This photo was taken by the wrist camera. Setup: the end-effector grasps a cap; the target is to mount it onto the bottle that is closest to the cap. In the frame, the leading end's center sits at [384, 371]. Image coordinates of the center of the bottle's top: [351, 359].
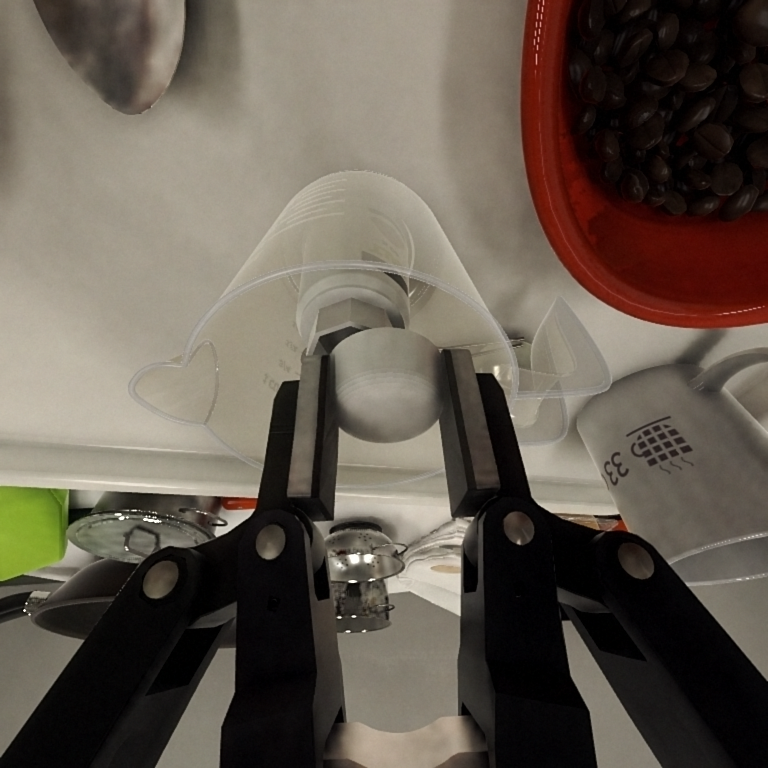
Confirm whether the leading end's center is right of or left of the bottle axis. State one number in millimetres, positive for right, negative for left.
9.3

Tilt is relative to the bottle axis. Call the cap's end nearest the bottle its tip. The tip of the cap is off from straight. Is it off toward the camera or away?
toward

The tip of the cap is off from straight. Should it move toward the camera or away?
away

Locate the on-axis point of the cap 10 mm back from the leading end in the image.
[386, 400]

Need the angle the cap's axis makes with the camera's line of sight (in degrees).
48

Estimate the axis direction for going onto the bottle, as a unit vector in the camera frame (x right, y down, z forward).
[-0.03, -0.72, 0.69]

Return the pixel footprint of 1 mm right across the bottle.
3.5

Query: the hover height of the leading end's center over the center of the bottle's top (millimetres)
5.1

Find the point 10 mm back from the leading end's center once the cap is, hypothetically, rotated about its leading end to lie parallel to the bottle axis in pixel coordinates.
[386, 398]

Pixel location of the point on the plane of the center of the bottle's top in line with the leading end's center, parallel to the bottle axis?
[384, 359]
